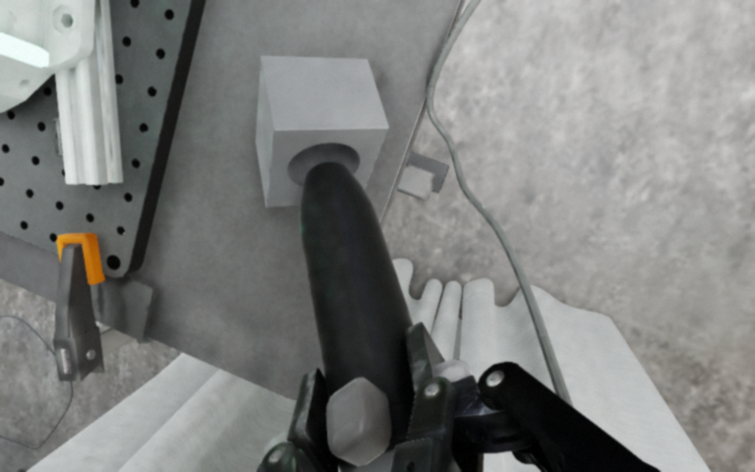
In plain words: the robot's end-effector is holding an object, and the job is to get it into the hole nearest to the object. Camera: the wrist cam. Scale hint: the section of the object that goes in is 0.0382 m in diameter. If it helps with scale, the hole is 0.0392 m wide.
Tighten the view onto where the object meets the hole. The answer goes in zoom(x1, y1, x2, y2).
zoom(130, 40, 560, 470)
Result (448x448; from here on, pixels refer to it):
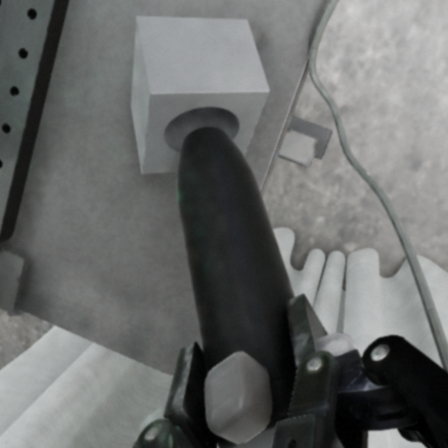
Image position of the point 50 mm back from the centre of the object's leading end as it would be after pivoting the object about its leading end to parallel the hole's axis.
(225, 229)
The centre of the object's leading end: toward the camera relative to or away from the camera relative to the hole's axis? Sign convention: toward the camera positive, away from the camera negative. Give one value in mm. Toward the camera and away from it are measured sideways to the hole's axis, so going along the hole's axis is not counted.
-5.7
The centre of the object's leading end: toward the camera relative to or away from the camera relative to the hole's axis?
away
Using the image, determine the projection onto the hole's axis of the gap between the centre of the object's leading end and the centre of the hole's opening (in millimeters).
3.6 mm
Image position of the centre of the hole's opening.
(202, 131)
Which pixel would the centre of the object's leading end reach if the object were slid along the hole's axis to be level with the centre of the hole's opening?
(204, 138)
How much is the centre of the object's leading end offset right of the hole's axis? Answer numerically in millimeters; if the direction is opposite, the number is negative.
0.4
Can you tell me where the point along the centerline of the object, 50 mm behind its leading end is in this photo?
(223, 216)
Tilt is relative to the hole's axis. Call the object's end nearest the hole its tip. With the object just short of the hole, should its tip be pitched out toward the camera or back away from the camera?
Out toward the camera
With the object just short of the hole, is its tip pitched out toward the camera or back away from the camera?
Back away from the camera
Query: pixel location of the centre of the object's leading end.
(205, 143)
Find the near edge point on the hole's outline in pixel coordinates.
(196, 108)
